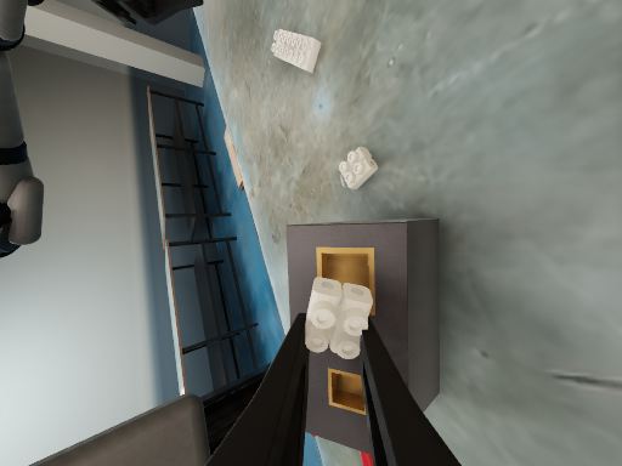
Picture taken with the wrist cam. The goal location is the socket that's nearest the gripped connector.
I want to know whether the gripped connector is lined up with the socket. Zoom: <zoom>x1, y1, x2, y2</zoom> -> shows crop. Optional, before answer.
<zoom>270, 240, 420, 390</zoom>
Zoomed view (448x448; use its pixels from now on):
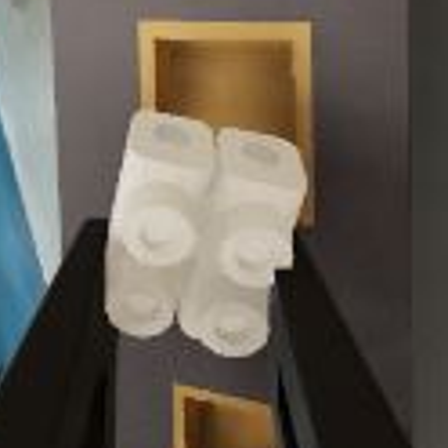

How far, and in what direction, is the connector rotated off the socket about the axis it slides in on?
15.8 degrees clockwise

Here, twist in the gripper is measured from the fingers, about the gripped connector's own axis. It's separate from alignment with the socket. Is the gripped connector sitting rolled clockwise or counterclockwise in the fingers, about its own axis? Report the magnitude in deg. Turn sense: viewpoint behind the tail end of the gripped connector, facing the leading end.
clockwise, 14.9 deg

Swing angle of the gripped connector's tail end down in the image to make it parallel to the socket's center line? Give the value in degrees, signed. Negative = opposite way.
-14.1

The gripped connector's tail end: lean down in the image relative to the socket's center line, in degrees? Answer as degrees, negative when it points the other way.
14.1

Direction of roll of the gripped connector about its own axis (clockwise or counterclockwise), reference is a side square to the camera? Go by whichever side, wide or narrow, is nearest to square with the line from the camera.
clockwise

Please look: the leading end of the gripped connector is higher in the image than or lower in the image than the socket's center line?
lower

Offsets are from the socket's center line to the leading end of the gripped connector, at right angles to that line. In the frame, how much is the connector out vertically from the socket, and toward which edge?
6.5 mm, toward the bottom edge

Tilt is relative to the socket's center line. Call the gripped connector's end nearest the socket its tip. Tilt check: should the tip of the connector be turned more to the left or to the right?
right

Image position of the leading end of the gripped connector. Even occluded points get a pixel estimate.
[194, 200]

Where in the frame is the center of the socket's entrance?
[222, 119]

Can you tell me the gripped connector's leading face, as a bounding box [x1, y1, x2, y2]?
[104, 107, 294, 285]

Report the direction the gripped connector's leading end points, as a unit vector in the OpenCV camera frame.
[0.09, -0.31, 0.94]

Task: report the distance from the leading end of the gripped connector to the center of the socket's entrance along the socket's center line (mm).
16.2 mm

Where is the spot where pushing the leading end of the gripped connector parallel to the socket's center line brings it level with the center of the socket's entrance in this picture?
[220, 159]

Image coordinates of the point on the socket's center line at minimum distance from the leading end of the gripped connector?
[196, 152]

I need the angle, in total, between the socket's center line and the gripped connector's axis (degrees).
20.9 deg
